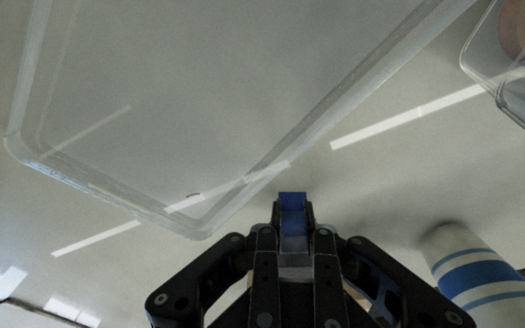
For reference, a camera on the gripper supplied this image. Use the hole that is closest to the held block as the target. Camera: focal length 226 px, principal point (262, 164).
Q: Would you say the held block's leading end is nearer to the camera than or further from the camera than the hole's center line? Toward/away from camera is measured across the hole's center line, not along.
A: further
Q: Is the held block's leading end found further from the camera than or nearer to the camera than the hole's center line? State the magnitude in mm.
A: 5.1 mm further
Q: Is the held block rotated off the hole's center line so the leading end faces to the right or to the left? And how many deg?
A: 1 degree right
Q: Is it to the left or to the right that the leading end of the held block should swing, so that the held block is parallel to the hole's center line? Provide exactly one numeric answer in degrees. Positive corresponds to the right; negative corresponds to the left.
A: -1
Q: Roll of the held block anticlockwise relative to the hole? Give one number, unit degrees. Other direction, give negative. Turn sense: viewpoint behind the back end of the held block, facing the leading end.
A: 1
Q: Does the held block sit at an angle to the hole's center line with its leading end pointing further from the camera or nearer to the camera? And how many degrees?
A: 9 degrees nearer
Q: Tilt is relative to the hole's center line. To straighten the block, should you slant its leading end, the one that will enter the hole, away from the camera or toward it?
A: away
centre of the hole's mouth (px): (294, 237)
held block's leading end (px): (294, 227)
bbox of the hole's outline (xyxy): [280, 224, 308, 252]
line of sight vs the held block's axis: 48 degrees
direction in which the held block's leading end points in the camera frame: [0.11, 0.89, 0.44]
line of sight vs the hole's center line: 36 degrees
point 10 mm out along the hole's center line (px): (294, 230)
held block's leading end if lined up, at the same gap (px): (294, 232)
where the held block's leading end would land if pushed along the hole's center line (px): (294, 232)
